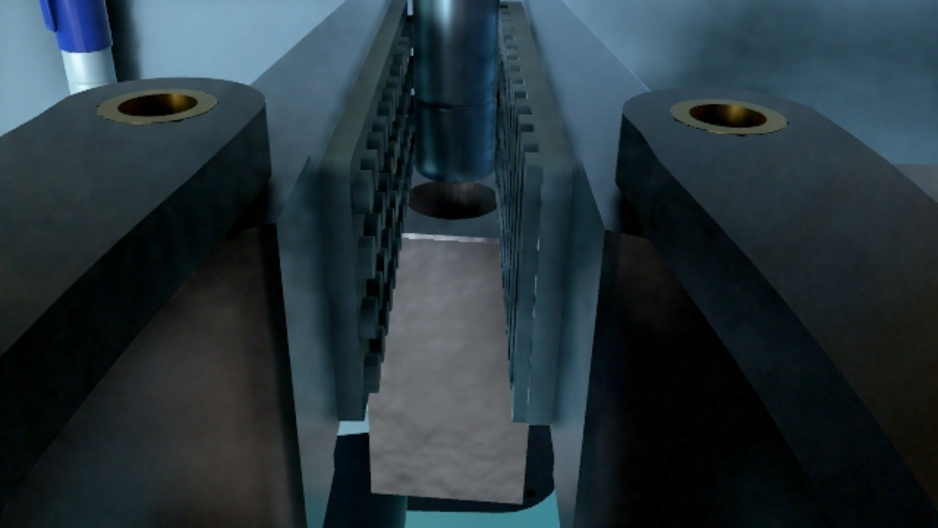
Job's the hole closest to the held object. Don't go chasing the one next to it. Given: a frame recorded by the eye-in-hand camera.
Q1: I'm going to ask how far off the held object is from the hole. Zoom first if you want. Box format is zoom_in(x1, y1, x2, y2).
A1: zoom_in(290, 0, 610, 320)
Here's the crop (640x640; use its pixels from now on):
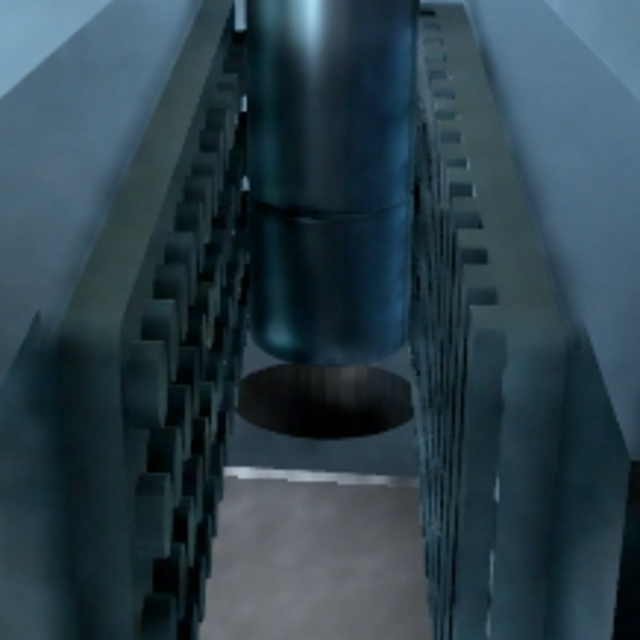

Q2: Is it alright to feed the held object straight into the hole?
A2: No. Move the held object 3.2 mm away from the camera. Then slide it straight in.

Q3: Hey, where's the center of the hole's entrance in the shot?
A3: [325, 397]

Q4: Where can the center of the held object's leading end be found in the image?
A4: [328, 337]

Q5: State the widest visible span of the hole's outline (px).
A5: 192 px

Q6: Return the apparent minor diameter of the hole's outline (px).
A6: 79 px

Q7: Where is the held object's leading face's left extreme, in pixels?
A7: [249, 336]

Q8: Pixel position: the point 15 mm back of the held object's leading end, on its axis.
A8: [331, 119]

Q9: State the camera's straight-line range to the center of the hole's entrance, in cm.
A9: 11.8 cm

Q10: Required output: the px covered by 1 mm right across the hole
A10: 13.8

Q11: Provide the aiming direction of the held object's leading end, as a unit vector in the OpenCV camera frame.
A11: [-0.02, 0.87, 0.49]

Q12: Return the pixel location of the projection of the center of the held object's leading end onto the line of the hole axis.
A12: [327, 319]

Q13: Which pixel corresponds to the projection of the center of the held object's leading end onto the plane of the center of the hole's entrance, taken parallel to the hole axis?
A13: [327, 416]

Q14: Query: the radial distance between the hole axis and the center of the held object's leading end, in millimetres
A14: 3.2 mm
